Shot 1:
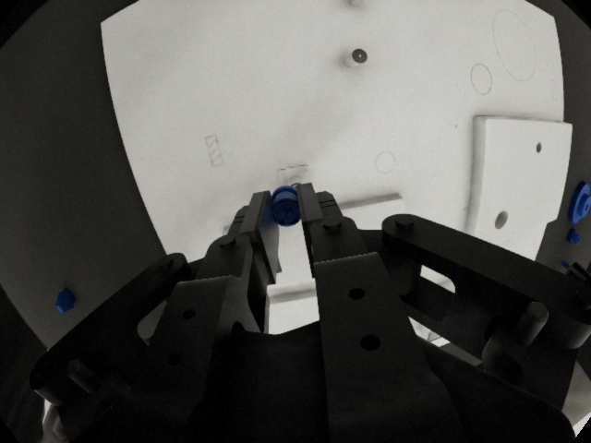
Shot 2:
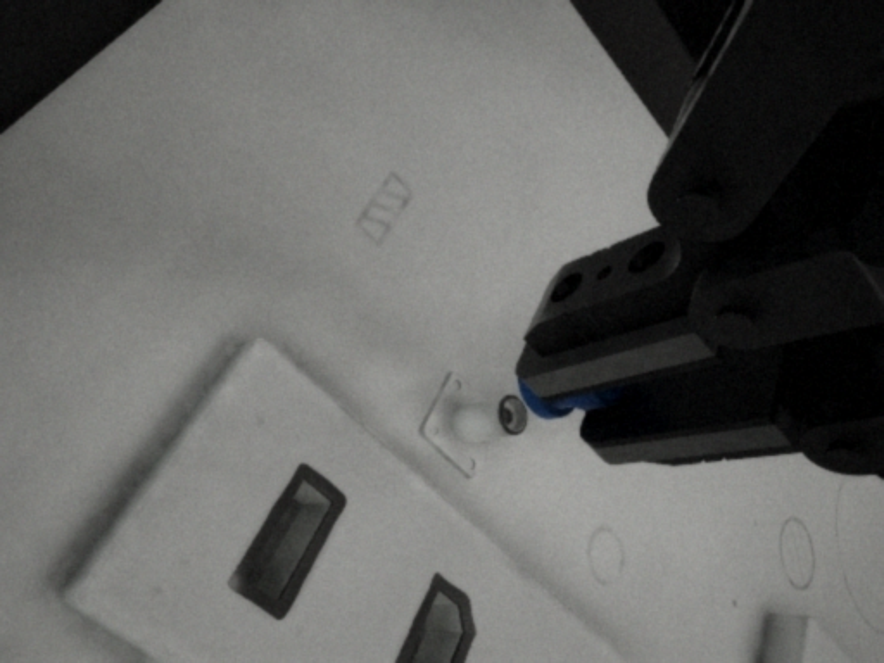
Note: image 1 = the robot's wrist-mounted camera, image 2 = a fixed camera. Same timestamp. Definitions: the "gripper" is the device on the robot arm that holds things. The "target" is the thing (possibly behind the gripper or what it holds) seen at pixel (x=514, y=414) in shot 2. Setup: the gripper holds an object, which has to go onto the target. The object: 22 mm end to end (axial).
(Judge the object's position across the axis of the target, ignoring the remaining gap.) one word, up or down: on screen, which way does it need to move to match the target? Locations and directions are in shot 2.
down

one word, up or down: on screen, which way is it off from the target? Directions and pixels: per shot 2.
up

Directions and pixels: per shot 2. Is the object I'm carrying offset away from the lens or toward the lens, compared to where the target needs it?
It's offset toward the lens.
